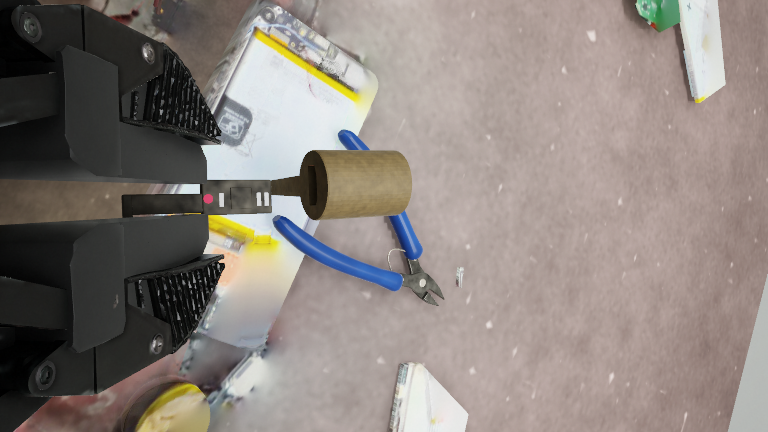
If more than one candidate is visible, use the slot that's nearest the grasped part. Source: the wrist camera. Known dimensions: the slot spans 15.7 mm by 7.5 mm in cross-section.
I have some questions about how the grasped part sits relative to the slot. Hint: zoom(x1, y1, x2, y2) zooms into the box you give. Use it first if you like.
zoom(180, 70, 410, 300)
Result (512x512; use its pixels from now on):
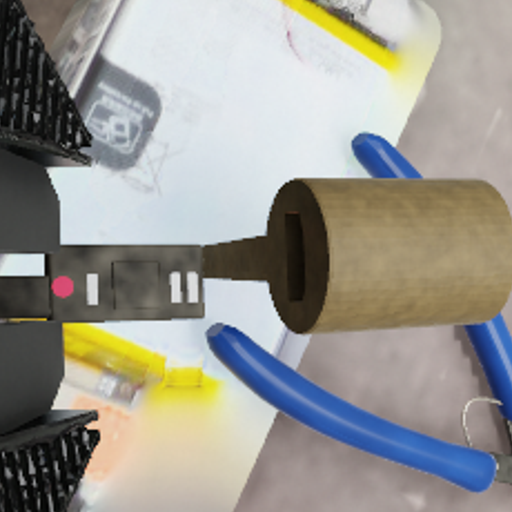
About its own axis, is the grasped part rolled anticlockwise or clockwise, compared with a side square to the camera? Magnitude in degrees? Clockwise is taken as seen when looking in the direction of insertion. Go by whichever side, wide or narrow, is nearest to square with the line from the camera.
anticlockwise, 2°
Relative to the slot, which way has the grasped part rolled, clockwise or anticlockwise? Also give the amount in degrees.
anticlockwise, 2°
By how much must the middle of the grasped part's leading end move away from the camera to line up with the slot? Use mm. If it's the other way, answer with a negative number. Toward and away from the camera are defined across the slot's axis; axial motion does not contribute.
-7.6
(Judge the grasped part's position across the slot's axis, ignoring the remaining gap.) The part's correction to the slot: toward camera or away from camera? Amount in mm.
Toward camera, 7.6 mm.
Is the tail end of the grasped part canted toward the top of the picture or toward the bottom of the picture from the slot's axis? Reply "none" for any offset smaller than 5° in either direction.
none
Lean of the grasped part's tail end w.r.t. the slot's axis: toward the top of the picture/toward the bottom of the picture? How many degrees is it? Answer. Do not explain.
up, 1°
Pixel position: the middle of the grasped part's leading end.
x=200, y=281
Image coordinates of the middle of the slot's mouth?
x=295, y=256
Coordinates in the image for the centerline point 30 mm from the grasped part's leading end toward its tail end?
x=21, y=284
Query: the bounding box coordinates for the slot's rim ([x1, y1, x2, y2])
[284, 211, 305, 301]
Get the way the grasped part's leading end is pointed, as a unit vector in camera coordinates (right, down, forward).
[0.86, -0.03, 0.52]
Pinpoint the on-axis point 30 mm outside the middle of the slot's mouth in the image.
x=124, y=262
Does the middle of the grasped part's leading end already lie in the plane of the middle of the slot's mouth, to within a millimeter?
no
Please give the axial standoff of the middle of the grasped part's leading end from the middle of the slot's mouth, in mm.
14.6 mm
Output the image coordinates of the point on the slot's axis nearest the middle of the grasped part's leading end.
x=215, y=259
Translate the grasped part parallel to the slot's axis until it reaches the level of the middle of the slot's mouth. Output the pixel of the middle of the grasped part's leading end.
x=278, y=278
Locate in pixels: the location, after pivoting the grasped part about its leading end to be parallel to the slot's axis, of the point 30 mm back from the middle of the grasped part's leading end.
x=22, y=288
